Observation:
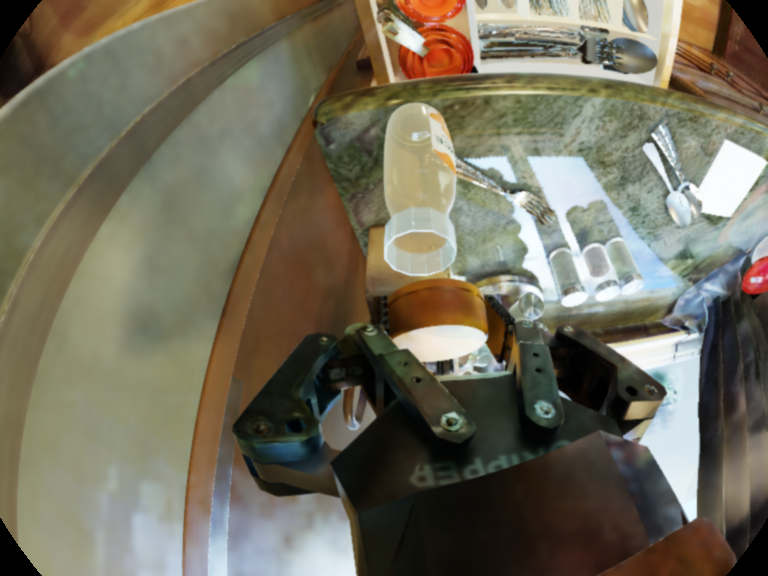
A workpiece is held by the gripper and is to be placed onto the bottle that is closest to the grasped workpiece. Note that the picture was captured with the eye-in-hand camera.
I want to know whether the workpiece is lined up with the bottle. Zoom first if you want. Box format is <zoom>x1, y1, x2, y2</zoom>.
<zoom>340, 120, 590, 370</zoom>
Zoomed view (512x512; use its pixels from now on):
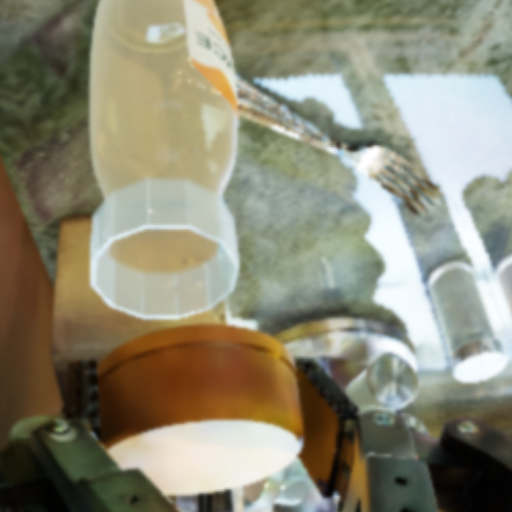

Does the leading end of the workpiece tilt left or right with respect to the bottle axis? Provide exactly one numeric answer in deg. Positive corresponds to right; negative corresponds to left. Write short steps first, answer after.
Leading end at (192, 379)
20 mm back along its center line: (199, 448)
If it were straight, that would be at (195, 449)
The difference has a component of 4.2 px right
At about 4.02 px/mm, that's 4.2 / 4.02 = 1.0 mm
Its rear end leans asin(1.0 / 20) = 3° that way, so its leading end points left
Answer: -3

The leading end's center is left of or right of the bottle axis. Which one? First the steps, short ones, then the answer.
Leading end at (192, 379), bottle at (164, 276)
Gap along the axis ≈ 43.8 mm
Pushed straight on, it lands at (185, 252)
Its miss has a component of 22.6 px right
Scale that way ≈ 3.23 px/mm
Offset = 22.6 / 3.23 = 7.0 mm
Answer: right

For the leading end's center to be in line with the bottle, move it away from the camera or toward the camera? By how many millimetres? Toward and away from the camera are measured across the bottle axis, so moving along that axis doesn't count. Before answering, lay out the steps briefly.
Leading end at (192, 379), bottle at (164, 276)
Gap along the axis ≈ 43.8 mm
Pushed straight on, it lands at (185, 252)
Its miss has a component of 22.7 px toward the camera
Scale that way ≈ 2.08 px/mm
Offset = 22.7 / 2.08 = 10.9 mm
Answer: 10.9 mm away

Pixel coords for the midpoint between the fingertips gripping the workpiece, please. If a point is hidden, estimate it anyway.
(188, 385)

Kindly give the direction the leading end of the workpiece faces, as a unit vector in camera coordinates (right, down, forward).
[-0.01, -0.84, 0.54]

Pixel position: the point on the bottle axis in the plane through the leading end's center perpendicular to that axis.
(167, 399)
